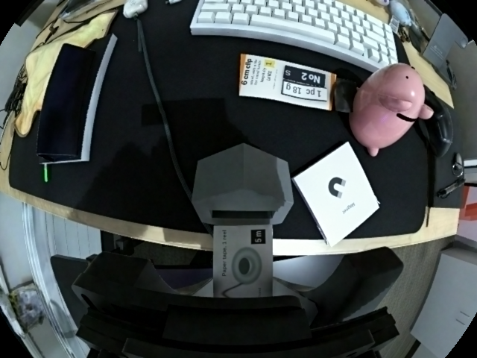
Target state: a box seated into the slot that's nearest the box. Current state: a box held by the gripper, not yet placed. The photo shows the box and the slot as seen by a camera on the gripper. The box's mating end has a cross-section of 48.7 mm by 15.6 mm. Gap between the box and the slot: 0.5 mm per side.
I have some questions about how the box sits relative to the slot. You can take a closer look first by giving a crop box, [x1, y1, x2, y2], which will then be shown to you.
[170, 180, 290, 300]
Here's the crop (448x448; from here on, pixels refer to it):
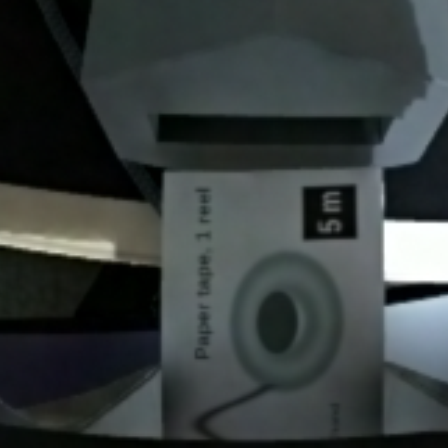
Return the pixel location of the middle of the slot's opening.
[270, 130]
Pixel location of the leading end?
[272, 172]
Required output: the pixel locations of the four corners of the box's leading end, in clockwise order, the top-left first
[161, 168], [382, 166], [372, 172], [172, 175]
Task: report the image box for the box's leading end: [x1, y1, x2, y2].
[161, 166, 382, 175]
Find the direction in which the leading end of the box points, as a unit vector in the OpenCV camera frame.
[0.00, -0.94, 0.34]
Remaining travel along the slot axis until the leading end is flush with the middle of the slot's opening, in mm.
3 mm
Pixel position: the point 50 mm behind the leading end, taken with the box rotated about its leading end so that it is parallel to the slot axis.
[270, 391]
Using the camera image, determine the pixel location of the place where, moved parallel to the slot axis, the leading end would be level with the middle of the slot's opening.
[272, 160]
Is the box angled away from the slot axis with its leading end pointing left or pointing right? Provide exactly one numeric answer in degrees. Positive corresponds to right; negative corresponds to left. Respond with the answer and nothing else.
-1
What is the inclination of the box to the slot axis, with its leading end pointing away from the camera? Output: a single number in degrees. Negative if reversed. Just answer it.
-13
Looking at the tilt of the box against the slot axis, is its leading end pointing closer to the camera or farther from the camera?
closer
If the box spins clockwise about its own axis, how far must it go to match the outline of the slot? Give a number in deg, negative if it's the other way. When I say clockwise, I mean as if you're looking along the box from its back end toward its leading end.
2
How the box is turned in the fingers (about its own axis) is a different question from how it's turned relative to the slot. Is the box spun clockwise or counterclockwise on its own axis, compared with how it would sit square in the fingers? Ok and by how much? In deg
counterclockwise, 2 degrees
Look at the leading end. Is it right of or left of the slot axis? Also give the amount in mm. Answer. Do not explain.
right, 1 mm
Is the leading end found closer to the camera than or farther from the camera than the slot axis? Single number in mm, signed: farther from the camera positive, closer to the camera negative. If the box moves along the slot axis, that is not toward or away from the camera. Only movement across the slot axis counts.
19
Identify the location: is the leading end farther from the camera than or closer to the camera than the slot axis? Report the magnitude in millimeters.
farther, 19 mm
